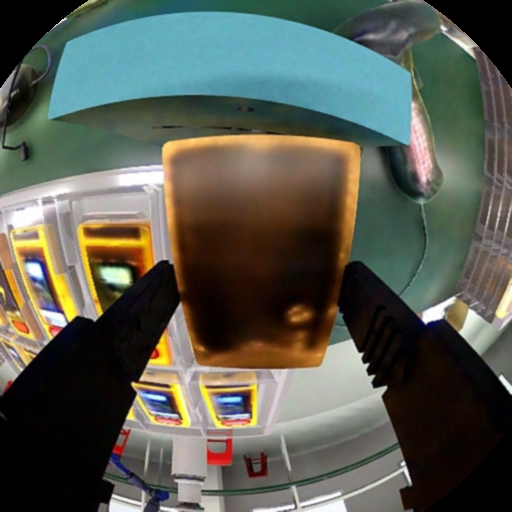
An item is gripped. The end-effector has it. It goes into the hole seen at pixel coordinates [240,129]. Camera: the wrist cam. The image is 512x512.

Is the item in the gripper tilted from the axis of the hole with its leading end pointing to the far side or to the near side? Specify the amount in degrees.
1° to the near side
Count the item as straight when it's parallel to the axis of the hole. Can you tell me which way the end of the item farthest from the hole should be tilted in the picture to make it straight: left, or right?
Left
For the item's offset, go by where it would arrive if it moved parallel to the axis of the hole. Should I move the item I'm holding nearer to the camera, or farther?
I should move it farther.
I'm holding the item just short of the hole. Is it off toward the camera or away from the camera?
It's off toward the camera.
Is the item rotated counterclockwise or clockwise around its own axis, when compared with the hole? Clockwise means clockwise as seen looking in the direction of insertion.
counterclockwise
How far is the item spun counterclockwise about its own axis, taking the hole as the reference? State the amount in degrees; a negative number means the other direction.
9
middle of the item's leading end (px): [261, 135]
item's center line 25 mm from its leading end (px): [261, 225]
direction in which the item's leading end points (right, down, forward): [0.00, -0.92, -0.39]
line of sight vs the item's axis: 80°
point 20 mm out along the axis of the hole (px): [234, 184]
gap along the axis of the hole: 4.9 mm
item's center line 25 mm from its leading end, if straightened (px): [251, 225]
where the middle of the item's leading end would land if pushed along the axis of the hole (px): [263, 118]
